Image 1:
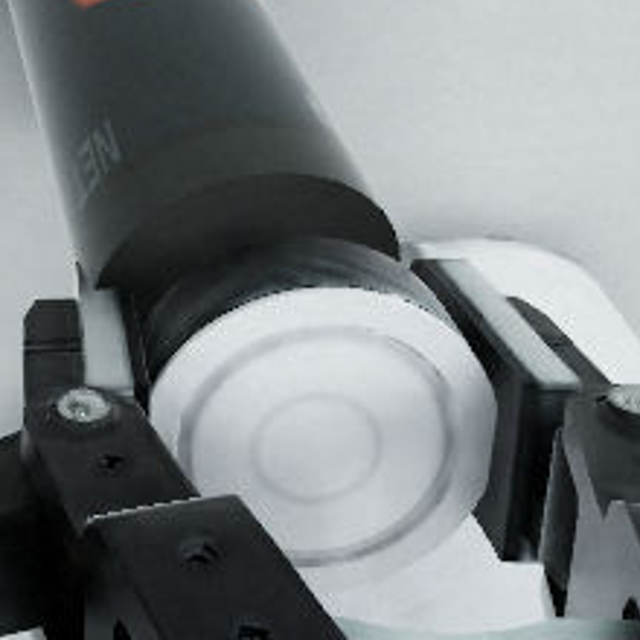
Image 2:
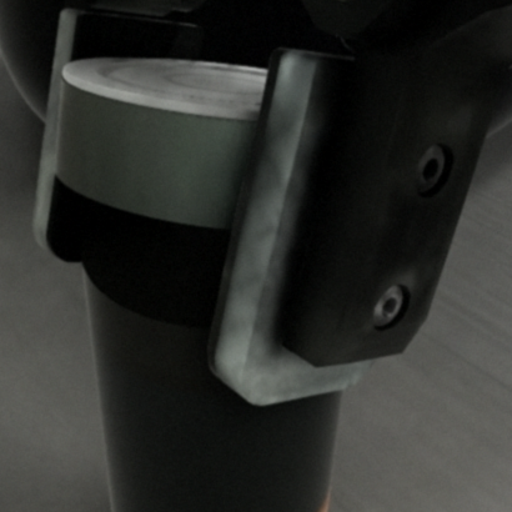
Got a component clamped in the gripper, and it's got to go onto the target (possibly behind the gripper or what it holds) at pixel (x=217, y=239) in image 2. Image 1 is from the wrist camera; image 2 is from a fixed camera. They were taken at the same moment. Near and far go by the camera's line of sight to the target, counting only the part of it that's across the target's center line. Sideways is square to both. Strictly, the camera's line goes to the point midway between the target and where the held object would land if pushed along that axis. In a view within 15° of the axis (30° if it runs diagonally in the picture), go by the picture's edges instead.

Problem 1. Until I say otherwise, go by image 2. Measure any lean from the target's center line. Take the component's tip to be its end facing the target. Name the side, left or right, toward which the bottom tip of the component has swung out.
left

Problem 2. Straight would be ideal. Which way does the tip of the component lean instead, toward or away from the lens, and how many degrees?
Toward the lens, 15.9°

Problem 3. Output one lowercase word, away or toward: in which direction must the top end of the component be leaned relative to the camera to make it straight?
toward

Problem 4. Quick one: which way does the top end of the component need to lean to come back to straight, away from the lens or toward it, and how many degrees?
Toward the lens, 15.9°

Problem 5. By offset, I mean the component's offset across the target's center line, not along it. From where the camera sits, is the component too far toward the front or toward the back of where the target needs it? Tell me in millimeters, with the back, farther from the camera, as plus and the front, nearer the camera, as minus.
-4.2 mm

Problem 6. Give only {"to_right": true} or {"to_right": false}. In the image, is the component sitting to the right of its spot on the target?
{"to_right": false}
